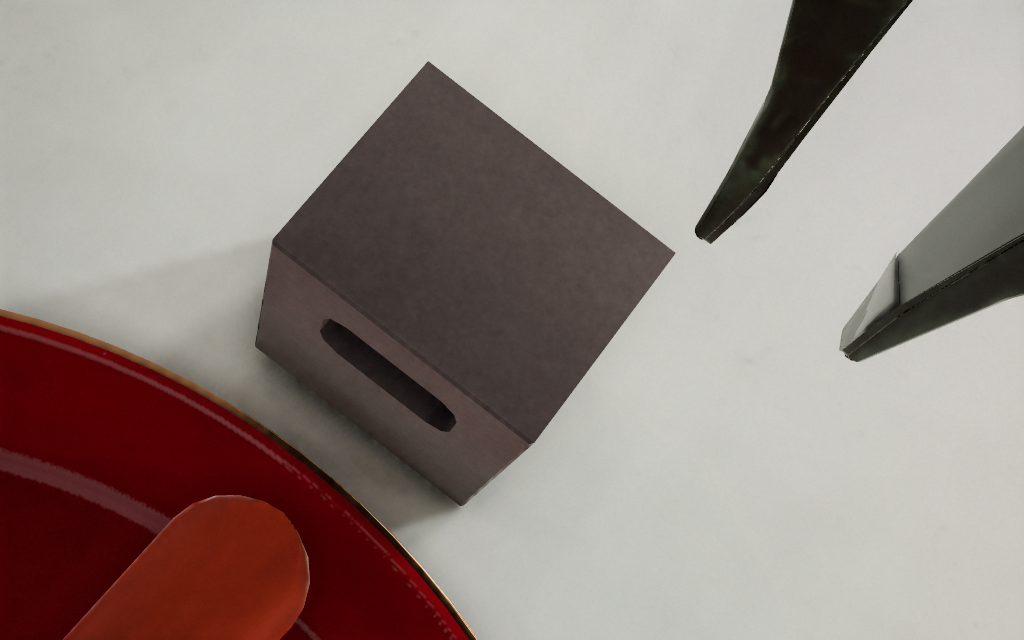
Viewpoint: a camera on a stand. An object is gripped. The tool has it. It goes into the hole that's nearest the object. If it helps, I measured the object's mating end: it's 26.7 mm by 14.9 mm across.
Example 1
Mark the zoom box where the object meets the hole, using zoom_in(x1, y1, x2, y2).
zoom_in(170, 160, 650, 640)
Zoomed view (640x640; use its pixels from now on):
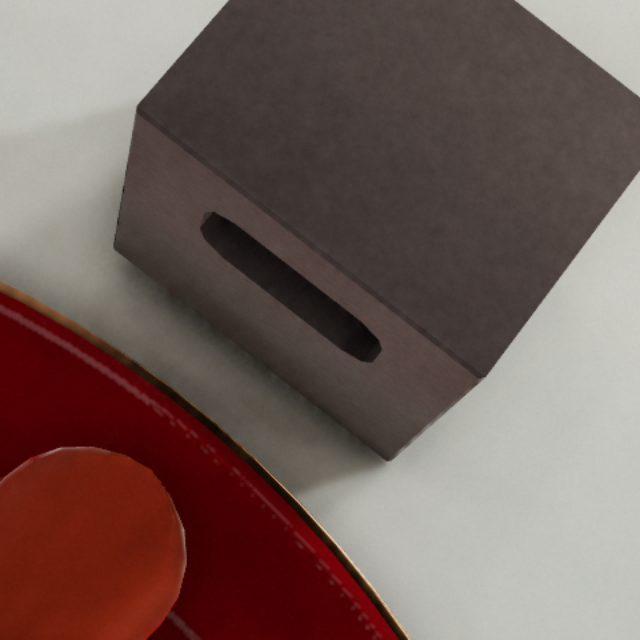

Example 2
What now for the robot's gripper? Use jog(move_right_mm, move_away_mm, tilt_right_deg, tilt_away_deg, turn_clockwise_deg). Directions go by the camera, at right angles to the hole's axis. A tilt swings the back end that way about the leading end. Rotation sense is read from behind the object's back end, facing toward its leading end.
jog(-1.4, -4.3, 4, -2, 2)
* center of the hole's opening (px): (289, 288)
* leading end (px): (151, 478)
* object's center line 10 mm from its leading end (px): (97, 536)
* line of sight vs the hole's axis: 75°
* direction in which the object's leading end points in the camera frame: [0.65, -0.70, 0.30]
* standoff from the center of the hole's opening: 30.1 mm
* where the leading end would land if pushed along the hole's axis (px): (292, 301)
